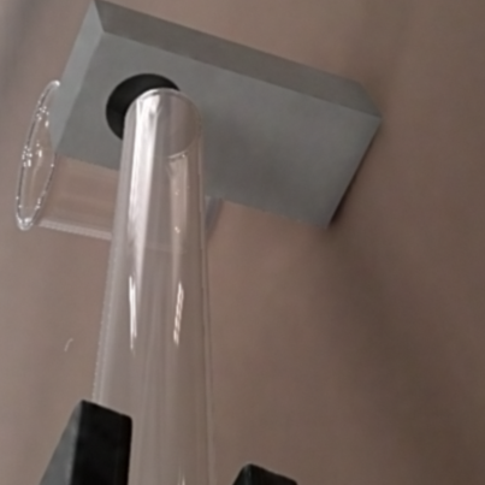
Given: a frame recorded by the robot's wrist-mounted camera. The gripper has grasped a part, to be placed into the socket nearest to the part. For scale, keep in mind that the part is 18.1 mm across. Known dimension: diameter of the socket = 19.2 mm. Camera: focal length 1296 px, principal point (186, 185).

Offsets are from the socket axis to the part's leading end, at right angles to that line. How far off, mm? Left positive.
-3.0 mm
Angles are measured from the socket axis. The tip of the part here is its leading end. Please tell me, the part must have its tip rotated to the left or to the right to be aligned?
To the left.
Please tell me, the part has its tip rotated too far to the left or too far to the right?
Too far to the right.
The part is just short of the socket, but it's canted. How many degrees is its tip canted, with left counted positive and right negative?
-7.2°
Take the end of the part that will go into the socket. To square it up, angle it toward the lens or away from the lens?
Toward the lens
